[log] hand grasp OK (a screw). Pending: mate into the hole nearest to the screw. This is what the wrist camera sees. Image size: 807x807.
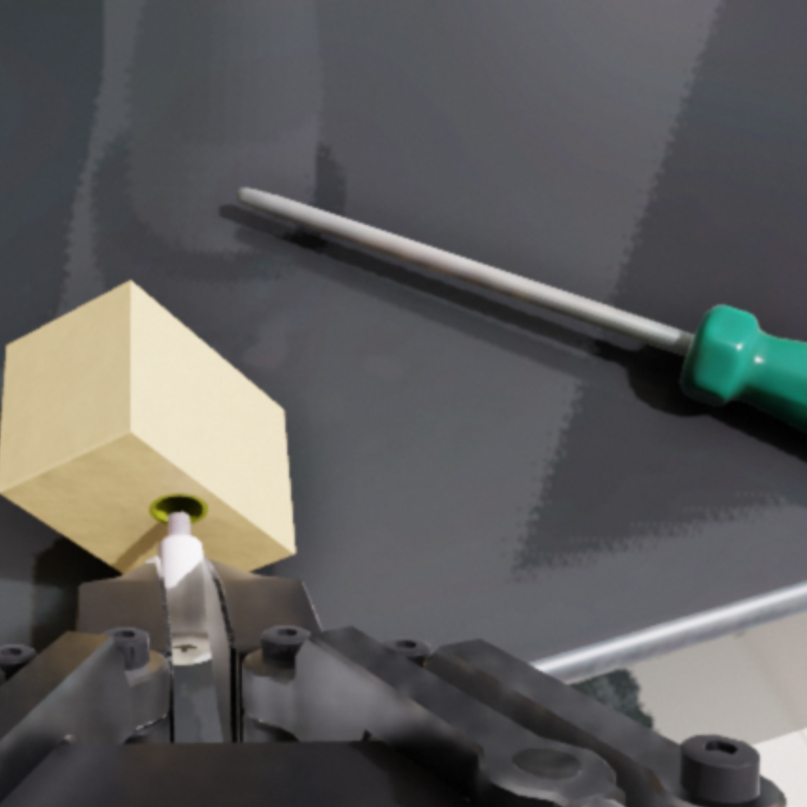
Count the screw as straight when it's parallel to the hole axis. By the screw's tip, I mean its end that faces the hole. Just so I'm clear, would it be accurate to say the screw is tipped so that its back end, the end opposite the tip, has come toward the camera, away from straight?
No
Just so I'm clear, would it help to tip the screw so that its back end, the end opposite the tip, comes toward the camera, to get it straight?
Yes
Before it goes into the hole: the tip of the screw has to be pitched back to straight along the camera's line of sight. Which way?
Away from the lens
